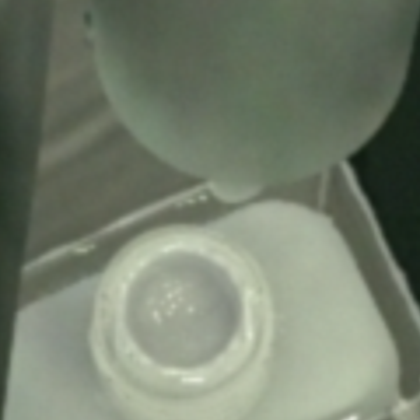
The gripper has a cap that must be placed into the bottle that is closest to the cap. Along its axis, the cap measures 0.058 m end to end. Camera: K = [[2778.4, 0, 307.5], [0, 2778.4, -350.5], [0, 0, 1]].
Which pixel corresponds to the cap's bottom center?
[240, 183]

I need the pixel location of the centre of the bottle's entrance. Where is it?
[182, 308]

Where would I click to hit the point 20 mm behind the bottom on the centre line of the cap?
[248, 77]

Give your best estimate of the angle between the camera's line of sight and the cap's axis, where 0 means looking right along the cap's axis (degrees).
16

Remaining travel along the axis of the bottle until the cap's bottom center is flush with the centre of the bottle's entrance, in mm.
Can't tell exactly from nearly end-on: about 9 to 29 mm. A look from the side would settle it.

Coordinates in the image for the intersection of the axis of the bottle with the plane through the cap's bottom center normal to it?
[179, 235]

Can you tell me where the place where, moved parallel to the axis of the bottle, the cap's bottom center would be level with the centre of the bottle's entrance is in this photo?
[238, 260]

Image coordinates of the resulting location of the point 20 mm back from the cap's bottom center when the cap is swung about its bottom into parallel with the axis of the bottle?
[243, 78]

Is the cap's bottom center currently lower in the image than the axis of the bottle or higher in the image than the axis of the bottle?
higher

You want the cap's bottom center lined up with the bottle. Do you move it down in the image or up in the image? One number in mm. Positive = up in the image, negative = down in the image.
-3.1

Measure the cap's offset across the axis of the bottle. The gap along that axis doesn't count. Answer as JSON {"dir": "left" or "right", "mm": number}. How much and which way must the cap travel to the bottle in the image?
{"dir": "left", "mm": 3.6}

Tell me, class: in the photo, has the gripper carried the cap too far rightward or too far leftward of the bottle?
It has carried it too far rightward.

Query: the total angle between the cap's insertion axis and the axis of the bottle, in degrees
1
